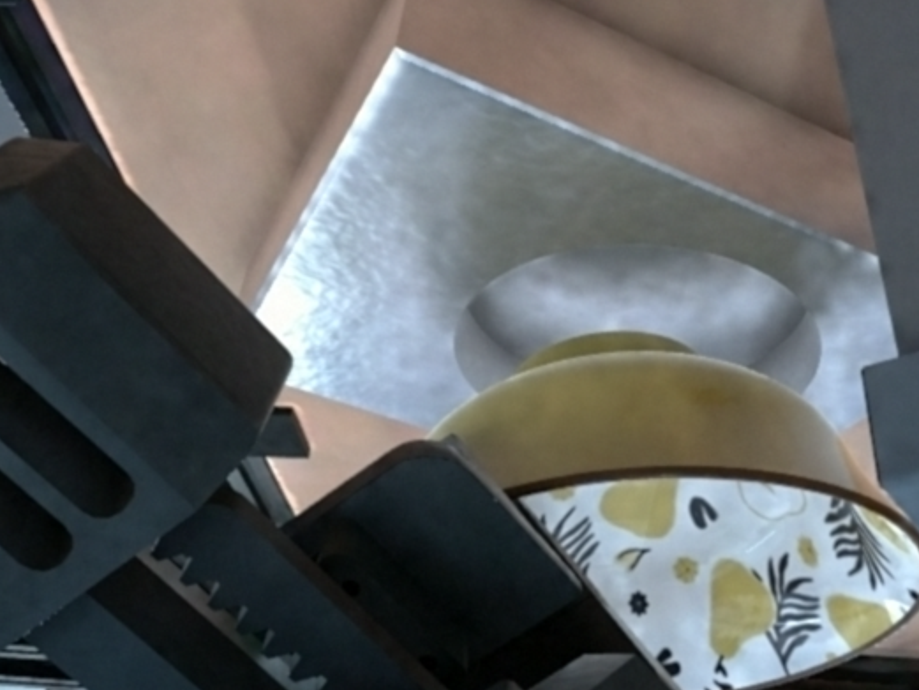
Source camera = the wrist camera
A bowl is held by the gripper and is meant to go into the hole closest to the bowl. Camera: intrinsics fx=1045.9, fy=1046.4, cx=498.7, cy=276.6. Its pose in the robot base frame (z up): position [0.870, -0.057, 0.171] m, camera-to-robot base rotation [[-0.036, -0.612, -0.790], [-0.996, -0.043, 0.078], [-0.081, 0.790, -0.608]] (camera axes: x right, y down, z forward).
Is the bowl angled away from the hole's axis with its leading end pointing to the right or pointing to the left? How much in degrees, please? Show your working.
Leading end at [608, 390]
50 mm back along its center line: [632, 587]
If it were straight, that would be at [603, 590]
The difference has a component of 28.7 px to the right
At about 4.74 px/mm, that's 28.7 / 4.74 = 6.1 mm
Its tail end leans asin(6.1 / 50) = 7° that way, so its leading end points to the left
Answer: 7° left
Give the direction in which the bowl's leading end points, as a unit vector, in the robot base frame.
[-0.04, 0.12, -0.99]
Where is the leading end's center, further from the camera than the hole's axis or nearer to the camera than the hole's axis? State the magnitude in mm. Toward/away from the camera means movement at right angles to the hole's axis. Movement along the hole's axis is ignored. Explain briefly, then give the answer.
Leading end at [608, 390], hole at [633, 359]
Gap along the axis ≈ 4.2 mm
Pushed straight in, it lands at [608, 375]
Its miss has a component of 16.8 px further from the camera
Scale that way ≈ 2.26 px/mm
Offset = 16.8 / 2.26 = 7.4 mm
Answer: 7.4 mm further
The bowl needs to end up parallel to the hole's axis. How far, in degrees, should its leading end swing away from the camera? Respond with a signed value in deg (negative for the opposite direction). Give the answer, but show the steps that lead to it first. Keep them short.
If it were straight, the bowl would be seen about 58° from end-on
It's seen about 57° from end-on
Its tail end leans 58 - 57 = 1° nearer to the camera, so its leading end points further from the camera
Answer: -1
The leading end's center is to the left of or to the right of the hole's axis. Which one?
left
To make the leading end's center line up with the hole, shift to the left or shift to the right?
right
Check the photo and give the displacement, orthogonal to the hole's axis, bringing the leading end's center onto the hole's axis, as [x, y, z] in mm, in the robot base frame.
[7.7, -5.7, 0.0]
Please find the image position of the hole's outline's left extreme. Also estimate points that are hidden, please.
[454, 355]
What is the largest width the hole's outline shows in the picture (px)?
367
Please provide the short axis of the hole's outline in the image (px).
203
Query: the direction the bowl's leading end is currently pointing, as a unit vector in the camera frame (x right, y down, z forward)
[-0.04, -0.77, 0.64]
